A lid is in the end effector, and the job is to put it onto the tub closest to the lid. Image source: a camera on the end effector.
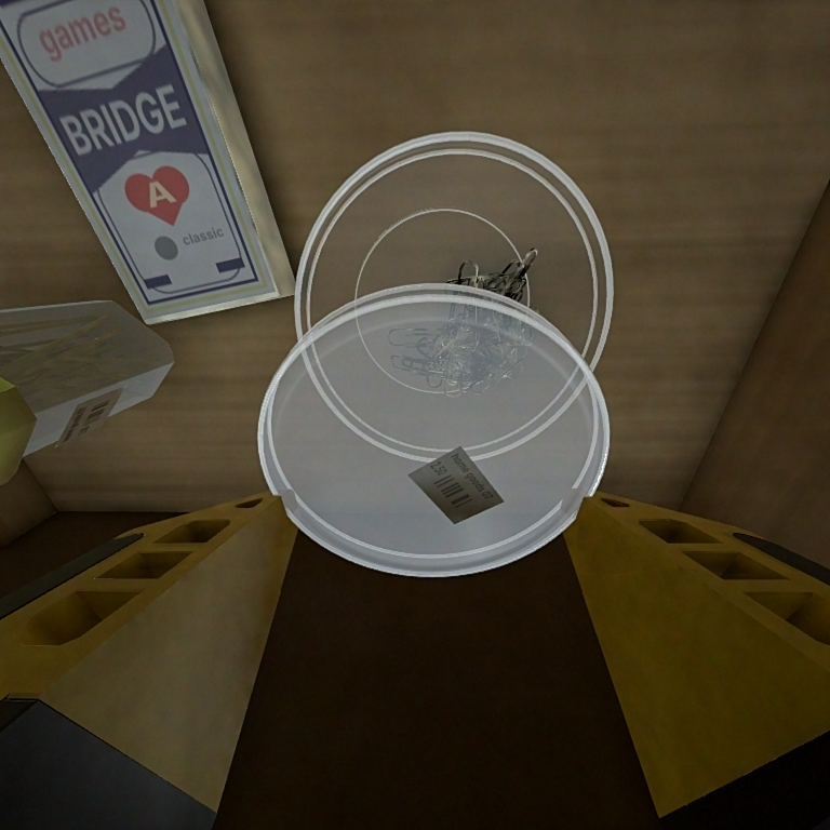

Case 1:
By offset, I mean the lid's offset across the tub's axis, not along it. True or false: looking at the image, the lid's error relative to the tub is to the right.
False
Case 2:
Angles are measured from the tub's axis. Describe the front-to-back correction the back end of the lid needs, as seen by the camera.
Leaning toward the camera
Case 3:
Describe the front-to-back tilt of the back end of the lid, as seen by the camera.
Leaning away from the camera
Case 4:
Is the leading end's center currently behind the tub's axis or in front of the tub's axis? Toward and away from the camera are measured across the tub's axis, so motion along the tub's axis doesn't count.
behind
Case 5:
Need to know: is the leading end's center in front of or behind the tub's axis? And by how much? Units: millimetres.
behind, 32 mm
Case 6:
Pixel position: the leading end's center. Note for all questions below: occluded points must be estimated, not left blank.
(429, 455)
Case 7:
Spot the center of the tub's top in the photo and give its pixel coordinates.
(450, 333)
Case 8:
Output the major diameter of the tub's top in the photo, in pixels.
339 px
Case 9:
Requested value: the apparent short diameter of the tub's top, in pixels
316 px
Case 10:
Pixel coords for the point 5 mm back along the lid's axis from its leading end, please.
(429, 466)
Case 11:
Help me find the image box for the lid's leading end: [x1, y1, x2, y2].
[268, 284, 597, 555]
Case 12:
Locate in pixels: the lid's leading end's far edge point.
(445, 555)
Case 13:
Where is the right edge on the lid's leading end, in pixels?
(596, 437)
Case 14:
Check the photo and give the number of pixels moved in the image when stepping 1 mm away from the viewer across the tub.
3.7
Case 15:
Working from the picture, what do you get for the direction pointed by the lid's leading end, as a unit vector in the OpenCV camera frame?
[0.03, -0.50, 0.87]
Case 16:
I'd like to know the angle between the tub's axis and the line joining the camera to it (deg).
11°
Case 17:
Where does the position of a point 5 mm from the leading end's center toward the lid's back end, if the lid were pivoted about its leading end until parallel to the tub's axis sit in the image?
(429, 465)
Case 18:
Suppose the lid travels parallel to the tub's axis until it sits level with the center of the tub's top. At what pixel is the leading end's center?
(429, 440)
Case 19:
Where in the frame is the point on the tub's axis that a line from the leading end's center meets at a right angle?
(452, 340)
